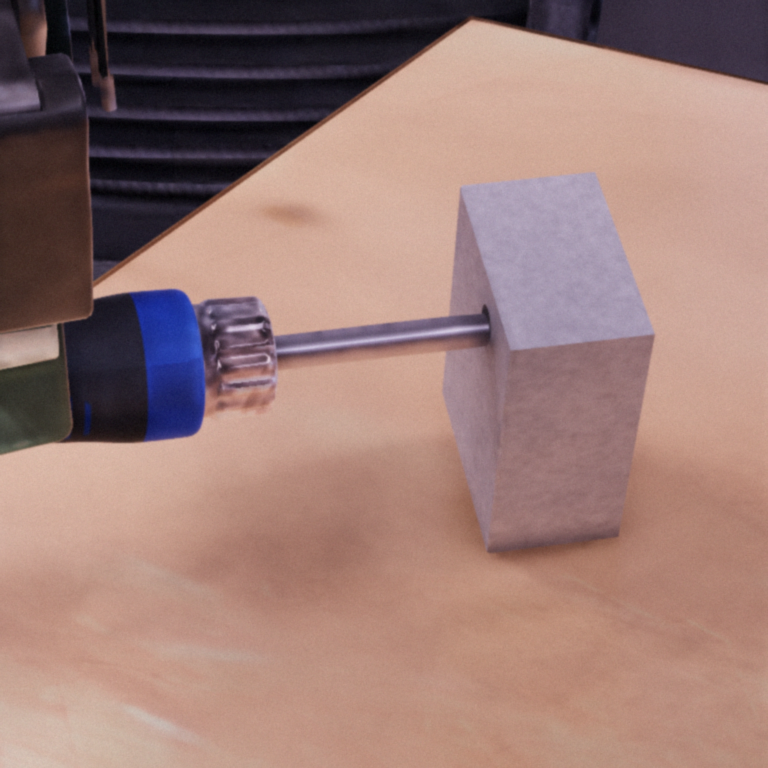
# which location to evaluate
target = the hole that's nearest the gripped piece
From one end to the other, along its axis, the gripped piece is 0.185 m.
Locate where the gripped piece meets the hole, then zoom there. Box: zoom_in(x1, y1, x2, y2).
zoom_in(360, 230, 550, 420)
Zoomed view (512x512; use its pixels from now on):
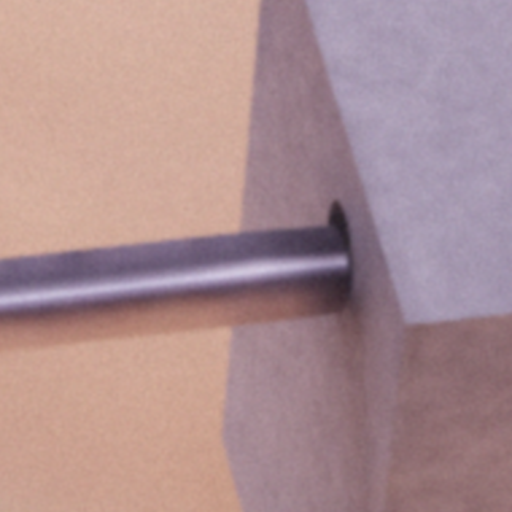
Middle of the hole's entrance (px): [340, 250]
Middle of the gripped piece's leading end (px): [335, 269]
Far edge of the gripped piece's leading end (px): [322, 270]
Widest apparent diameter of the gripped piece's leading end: 89 px
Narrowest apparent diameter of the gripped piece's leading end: 27 px
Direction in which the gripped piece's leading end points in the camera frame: [0.96, -0.10, 0.26]

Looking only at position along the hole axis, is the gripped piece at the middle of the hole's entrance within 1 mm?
Yes
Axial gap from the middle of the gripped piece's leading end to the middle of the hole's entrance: 1 mm
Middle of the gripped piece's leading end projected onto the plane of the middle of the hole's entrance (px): [343, 268]
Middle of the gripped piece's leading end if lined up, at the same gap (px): [332, 251]
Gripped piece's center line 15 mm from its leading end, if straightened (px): [166, 288]

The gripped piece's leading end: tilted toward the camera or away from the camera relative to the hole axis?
Away

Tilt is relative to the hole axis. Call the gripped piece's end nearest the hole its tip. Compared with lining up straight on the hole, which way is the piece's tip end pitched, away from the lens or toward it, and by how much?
Away from the lens, 6°
